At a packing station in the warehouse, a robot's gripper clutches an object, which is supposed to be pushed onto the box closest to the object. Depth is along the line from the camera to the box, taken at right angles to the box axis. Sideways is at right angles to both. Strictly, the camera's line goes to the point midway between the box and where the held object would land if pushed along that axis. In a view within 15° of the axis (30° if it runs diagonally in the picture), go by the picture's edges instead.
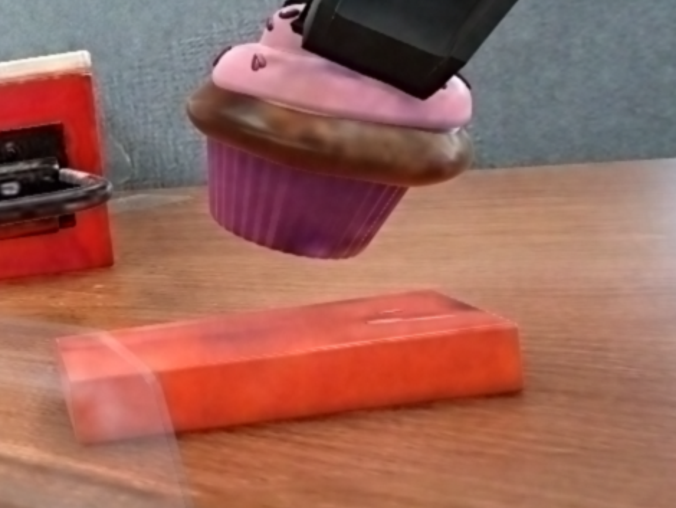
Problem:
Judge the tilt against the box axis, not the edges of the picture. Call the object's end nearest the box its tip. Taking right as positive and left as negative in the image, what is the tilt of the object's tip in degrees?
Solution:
-19°

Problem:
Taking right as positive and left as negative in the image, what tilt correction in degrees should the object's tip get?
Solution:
19°

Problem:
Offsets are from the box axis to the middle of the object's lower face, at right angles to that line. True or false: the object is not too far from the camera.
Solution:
True

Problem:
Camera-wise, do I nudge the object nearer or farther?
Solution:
farther

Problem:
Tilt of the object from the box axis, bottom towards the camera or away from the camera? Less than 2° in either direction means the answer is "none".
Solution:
away

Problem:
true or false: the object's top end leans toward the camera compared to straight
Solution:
true

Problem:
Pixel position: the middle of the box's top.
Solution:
[263, 330]

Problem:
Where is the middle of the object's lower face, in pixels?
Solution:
[282, 230]

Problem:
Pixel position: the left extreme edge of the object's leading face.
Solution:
[207, 214]

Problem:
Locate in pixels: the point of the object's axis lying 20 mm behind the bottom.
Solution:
[307, 142]

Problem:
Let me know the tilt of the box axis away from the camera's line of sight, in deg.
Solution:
71

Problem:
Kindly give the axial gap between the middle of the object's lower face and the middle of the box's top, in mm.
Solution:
22.8

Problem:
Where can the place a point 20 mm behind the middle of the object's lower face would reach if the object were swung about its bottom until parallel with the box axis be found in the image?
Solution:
[272, 139]

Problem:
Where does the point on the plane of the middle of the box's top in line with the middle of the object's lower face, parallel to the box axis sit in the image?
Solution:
[294, 332]
